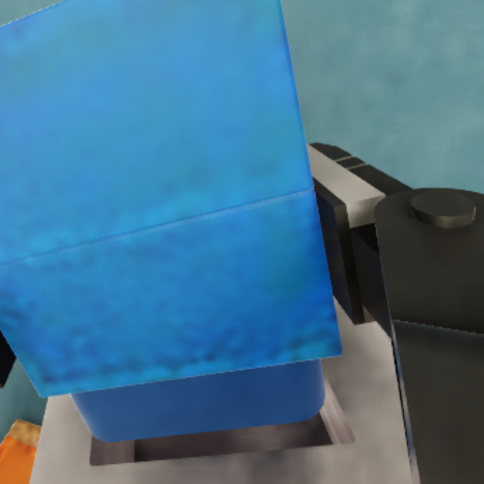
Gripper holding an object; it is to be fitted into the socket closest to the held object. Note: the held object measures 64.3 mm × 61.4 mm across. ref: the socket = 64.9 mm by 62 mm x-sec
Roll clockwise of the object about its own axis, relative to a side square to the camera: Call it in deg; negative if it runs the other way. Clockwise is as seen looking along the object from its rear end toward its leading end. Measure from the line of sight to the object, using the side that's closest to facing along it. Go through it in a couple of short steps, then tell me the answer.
Across its leading end, its midline runs from (98, 338) to (285, 304)
Square to the camera, that would run from (97, 354) to (276, 290)
So it's rolled about 11° clockwise
=> 11
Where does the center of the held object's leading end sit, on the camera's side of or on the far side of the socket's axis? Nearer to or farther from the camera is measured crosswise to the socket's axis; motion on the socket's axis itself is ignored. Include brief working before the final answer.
Leading end at (186, 322), socket at (193, 330)
Gap along the axis ≈ 6.4 mm
Pushed straight in, it lands at (191, 334)
Its miss has a component of 2.8 px towards the camera
Scale that way ≈ 3.01 px/mm
Offset = 2.8 / 3.01 = 0.9 mm
=> Camera's side
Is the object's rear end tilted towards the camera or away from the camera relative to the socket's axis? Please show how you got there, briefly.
If it were straight, the object would be seen about 35° from end-on
It's seen about 42° from end-on
Its rear end leans 42 - 35 = 7° away from the camera, so its leading end points towards the camera
=> Away
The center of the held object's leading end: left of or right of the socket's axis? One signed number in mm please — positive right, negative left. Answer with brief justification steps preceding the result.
Leading end at (186, 322), socket at (193, 330)
Gap along the axis ≈ 6.4 mm
Pushed straight in, it lands at (191, 334)
Its miss has a component of 2.8 px left
Scale that way ≈ 3.04 px/mm
Offset = 2.8 / 3.04 = 0.9 mm
=> -0.9
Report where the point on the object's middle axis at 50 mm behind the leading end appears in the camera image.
(139, 187)
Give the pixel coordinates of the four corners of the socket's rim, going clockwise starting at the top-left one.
(109, 273), (261, 241), (357, 442), (88, 466)
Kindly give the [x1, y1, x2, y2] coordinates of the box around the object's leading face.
[79, 242, 342, 448]
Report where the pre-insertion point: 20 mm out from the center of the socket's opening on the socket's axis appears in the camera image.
(178, 290)
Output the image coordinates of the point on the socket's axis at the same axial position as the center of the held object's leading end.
(188, 318)
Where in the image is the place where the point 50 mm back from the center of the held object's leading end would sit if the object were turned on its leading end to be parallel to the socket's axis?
(139, 200)
